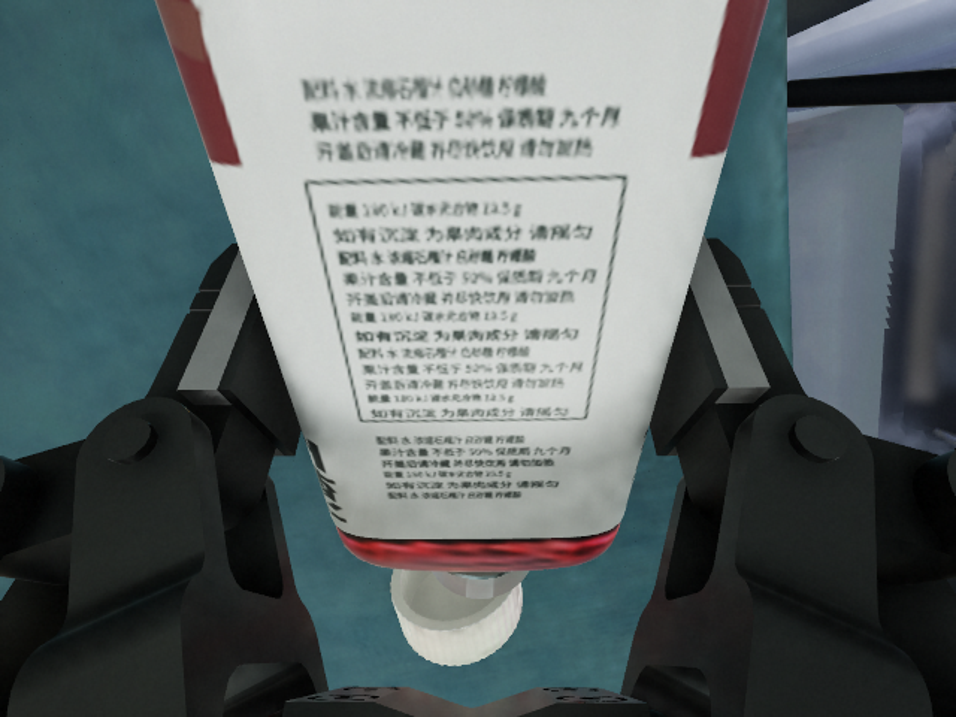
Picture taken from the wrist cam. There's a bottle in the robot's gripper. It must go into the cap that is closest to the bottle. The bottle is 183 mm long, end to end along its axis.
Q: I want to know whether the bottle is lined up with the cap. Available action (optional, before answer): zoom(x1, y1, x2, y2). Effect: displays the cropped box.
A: zoom(140, 157, 700, 717)
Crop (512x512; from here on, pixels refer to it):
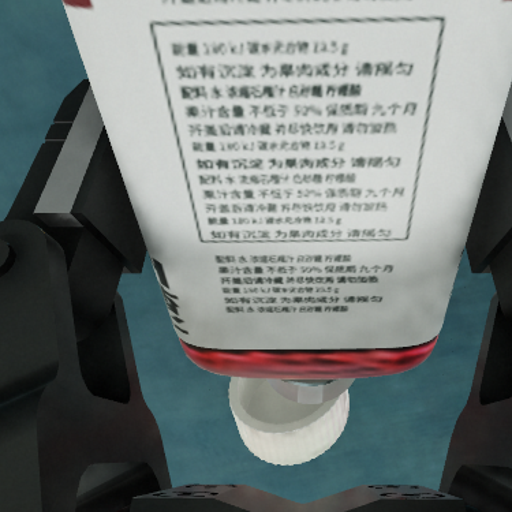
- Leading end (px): [310, 353]
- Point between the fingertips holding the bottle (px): [304, 90]
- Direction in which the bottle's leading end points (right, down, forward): [0.02, 0.82, 0.57]
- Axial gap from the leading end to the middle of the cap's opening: 9.3 mm
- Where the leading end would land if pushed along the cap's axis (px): [314, 373]
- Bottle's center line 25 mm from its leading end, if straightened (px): [298, 292]

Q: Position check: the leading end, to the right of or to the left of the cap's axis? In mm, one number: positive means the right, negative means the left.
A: 9.5

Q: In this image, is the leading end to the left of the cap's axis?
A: No

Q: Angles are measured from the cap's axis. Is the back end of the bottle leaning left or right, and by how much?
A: Right, 5°

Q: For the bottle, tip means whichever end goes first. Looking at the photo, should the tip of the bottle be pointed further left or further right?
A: It should be pointed further right.

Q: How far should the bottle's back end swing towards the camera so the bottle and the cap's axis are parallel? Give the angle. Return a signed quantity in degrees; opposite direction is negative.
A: -14

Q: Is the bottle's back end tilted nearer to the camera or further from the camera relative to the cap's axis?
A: Nearer
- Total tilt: 15 degrees
